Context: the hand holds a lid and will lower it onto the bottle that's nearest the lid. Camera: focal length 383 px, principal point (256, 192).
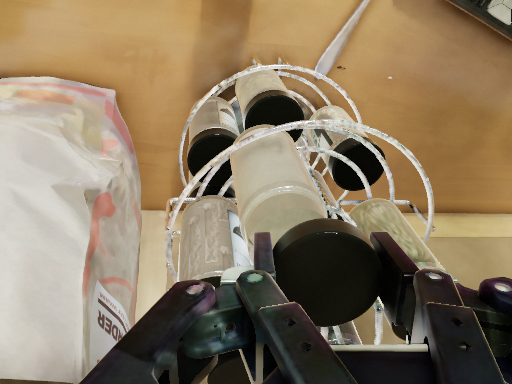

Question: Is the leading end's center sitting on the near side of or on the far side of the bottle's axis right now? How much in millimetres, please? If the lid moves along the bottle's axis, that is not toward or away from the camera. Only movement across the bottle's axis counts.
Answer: 4.6 mm to the far side
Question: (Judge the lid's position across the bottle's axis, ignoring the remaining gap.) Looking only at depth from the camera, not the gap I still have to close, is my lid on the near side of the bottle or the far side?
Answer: It's on the far side.
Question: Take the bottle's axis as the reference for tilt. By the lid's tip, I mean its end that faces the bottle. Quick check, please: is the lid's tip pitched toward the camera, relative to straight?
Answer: No
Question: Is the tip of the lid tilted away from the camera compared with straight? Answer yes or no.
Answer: yes
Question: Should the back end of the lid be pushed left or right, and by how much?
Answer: Right, 4°
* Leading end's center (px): (322, 265)
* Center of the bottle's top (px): (285, 225)
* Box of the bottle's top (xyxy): [242, 187, 327, 257]
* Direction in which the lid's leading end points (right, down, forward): [0.01, -0.37, 0.93]
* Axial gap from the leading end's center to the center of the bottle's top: 28.1 mm
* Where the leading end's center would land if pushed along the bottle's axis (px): (306, 225)
